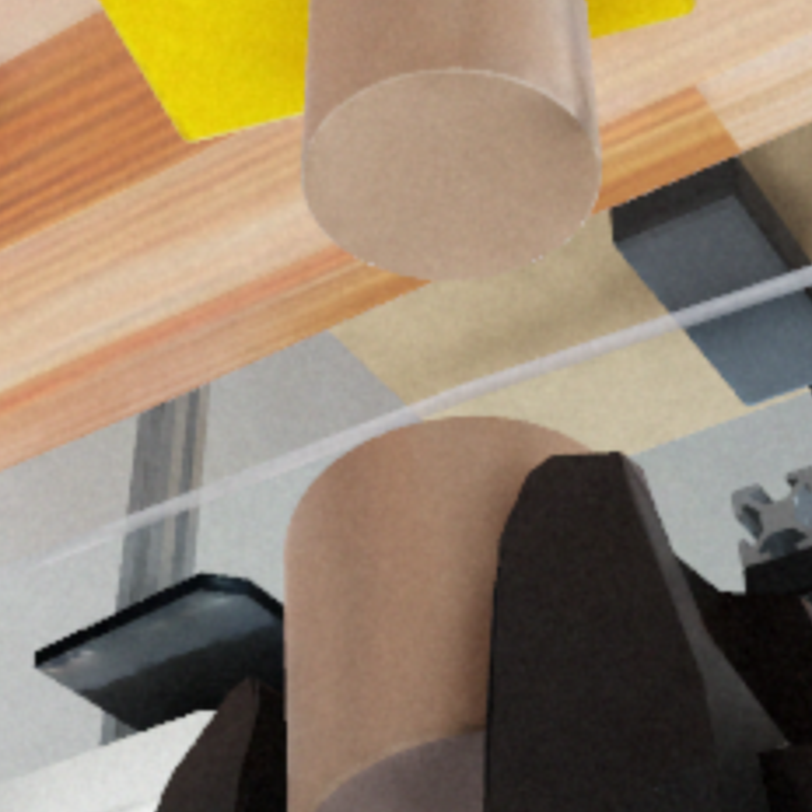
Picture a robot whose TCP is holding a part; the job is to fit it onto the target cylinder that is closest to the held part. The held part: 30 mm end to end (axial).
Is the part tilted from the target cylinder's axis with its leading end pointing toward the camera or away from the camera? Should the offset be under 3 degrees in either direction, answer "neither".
away

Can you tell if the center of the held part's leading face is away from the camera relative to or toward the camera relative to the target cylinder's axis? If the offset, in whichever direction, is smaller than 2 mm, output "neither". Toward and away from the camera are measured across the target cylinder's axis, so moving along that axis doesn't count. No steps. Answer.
away

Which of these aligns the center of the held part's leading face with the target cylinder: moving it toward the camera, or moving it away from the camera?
toward

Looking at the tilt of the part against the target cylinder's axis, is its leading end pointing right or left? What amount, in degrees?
left, 4 degrees

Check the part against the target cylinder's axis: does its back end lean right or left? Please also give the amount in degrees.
right, 4 degrees
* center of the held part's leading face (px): (460, 542)
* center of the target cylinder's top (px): (451, 183)
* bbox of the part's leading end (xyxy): [283, 410, 636, 659]
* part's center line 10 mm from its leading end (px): (471, 635)
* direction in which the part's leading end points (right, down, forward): [-0.05, -0.62, 0.78]
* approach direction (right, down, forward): [0.01, -0.75, 0.66]
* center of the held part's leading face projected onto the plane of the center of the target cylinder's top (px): (452, 206)
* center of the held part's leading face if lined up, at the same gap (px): (459, 521)
